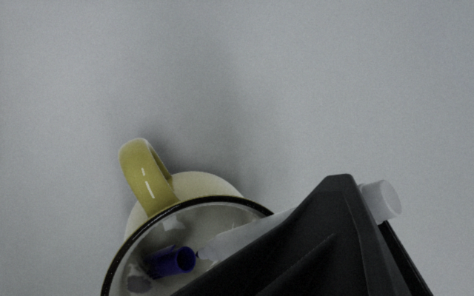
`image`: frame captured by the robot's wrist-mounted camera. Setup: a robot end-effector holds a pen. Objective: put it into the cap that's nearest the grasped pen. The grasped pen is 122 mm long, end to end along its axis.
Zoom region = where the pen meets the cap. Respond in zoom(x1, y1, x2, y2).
zoom(170, 196, 270, 296)
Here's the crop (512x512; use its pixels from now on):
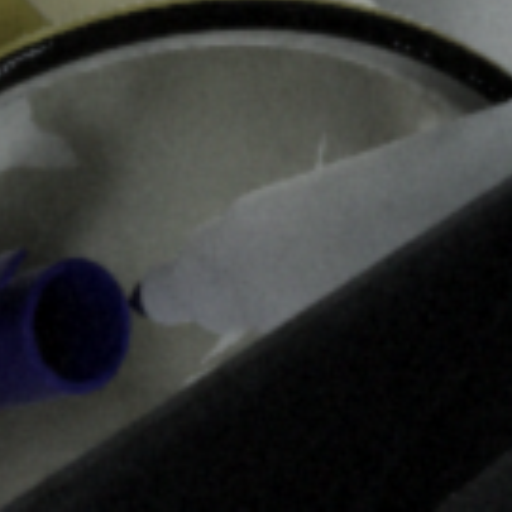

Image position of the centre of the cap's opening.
(79, 324)

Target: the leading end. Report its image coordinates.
(133, 302)

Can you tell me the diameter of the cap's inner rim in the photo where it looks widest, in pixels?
115 px

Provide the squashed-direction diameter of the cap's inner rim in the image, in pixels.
90 px

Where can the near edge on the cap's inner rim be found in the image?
(34, 336)

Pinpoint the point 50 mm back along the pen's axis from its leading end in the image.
(400, 223)

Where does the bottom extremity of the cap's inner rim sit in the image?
(90, 381)

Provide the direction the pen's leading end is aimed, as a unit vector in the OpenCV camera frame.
[-0.63, 0.42, 0.66]

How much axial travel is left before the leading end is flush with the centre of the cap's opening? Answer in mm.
5.5 mm

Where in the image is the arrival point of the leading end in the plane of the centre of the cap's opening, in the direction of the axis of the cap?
(107, 309)

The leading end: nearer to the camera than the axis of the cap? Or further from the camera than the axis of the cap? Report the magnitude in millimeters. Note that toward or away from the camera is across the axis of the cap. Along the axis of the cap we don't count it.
Further, 4.3 mm

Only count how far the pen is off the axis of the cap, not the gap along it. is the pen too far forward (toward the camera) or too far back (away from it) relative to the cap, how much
too far back, 4.3 mm

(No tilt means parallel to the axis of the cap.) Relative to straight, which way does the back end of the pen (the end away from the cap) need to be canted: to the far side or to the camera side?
Far side
